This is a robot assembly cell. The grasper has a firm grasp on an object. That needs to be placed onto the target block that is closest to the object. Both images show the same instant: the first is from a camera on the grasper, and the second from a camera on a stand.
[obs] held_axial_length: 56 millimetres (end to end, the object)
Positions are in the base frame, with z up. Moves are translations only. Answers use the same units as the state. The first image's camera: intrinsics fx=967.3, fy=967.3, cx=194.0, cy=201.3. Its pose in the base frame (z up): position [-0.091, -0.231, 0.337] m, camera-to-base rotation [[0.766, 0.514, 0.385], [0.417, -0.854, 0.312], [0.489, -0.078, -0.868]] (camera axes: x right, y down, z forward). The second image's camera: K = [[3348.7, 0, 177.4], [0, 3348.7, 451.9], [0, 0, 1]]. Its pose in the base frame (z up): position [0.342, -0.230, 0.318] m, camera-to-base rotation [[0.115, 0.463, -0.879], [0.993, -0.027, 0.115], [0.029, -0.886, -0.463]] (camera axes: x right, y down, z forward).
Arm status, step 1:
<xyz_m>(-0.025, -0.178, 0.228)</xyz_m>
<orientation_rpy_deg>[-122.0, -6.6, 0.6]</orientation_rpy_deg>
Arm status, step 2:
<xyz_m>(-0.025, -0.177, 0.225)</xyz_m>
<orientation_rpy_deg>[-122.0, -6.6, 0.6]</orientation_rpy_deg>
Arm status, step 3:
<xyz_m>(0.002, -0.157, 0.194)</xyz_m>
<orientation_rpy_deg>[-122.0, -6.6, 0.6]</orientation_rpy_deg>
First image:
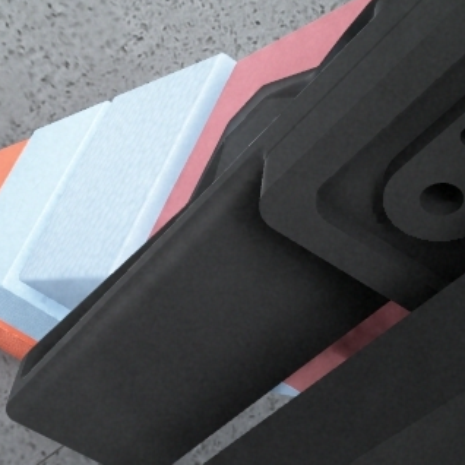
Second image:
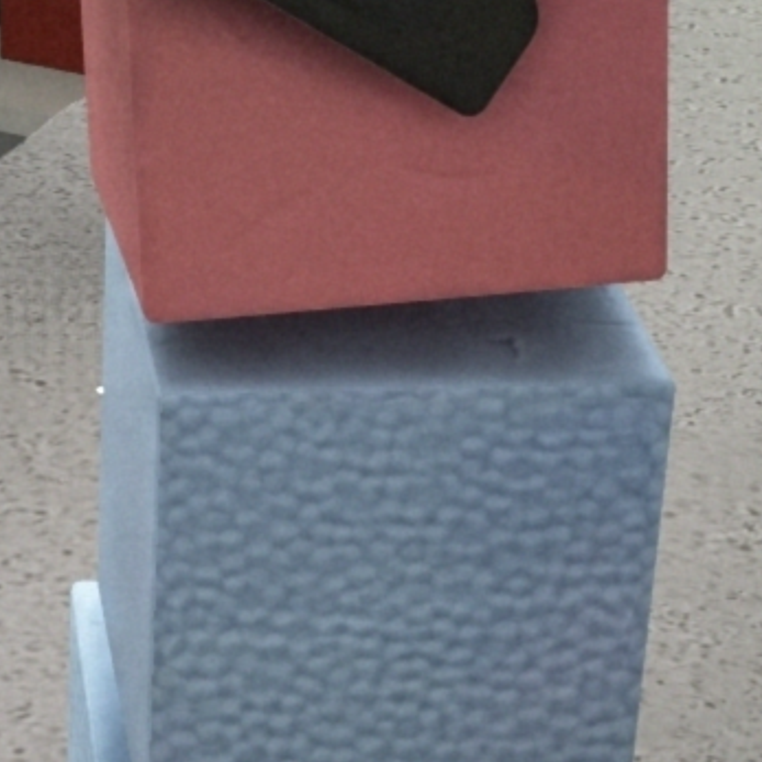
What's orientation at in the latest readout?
[-122.0, -6.6, 0.6]

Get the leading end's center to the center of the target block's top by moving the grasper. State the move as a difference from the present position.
(-0.001, 0.002, -0.006)

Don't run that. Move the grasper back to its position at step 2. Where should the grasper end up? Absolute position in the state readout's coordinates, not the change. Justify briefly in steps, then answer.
Now at (0.002, -0.157, 0.194)
Move by (-0.027, -0.020, 0.031)
x: 0.002 - 0.027 = -0.025
y: -0.157 - 0.020 = -0.177
z: 0.194 + 0.031 = 0.225
=> (-0.025, -0.177, 0.225)
